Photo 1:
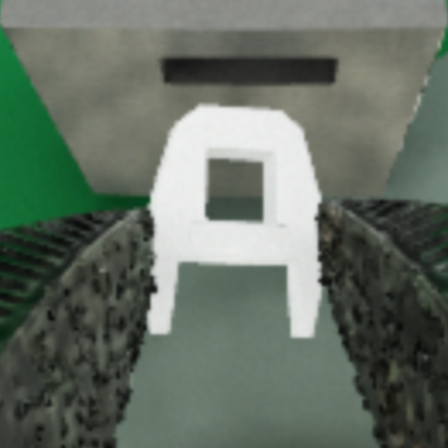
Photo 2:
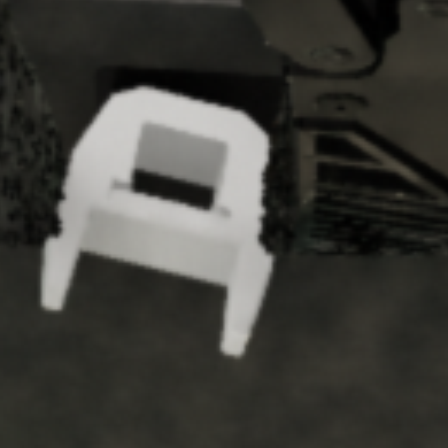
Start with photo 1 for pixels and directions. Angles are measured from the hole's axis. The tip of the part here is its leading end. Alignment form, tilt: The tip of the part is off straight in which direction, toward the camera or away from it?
The tip is off straight by 7° toward the camera.
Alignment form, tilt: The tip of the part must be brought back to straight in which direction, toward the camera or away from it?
The tip must be brought back 7° away from the camera.
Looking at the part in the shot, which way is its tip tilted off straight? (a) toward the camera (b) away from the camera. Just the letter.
a
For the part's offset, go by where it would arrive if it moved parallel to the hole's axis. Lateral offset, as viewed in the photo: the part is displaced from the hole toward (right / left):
Left
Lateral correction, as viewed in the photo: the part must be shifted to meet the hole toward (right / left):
Right
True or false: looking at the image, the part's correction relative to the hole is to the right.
True
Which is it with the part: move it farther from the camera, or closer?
Move it farther from the camera, 3.8 mm.
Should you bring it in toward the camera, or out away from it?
Out away from it
